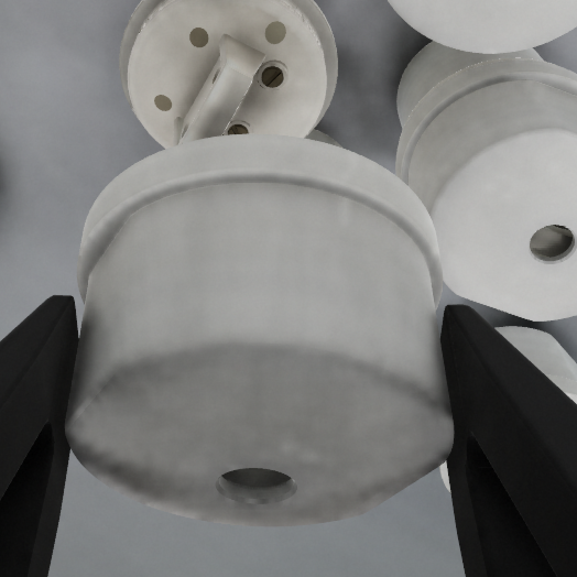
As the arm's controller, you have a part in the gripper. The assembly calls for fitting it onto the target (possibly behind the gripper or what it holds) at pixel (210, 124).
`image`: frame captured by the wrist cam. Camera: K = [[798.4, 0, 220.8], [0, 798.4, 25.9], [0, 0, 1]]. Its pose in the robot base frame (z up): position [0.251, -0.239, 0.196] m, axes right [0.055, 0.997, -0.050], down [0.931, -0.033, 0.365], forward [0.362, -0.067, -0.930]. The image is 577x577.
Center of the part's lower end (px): (258, 256)
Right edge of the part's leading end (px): (433, 266)
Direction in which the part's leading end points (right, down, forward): [0.04, -0.61, 0.79]
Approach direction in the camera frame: [0.05, -0.36, 0.93]
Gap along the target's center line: 0.0395 m
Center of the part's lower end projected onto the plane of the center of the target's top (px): (259, 125)

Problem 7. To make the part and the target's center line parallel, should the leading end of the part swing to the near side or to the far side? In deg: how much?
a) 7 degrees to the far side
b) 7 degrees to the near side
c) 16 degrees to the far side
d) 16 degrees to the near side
c

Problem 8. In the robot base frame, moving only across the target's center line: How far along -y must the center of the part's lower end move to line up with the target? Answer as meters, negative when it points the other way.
0.0094

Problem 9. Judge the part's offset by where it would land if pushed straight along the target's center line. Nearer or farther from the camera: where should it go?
farther

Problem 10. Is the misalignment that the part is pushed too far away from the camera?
No

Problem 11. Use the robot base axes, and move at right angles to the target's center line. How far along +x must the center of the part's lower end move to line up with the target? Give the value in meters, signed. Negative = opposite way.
-0.0004

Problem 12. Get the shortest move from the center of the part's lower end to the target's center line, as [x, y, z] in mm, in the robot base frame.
[-0.4, -9.4, 0.0]

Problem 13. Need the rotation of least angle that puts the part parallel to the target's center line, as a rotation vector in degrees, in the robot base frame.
[-1, -16, 0]

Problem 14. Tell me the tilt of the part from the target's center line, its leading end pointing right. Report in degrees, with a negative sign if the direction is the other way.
-1

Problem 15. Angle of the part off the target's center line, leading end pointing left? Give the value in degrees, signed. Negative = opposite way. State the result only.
1
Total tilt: 16 degrees
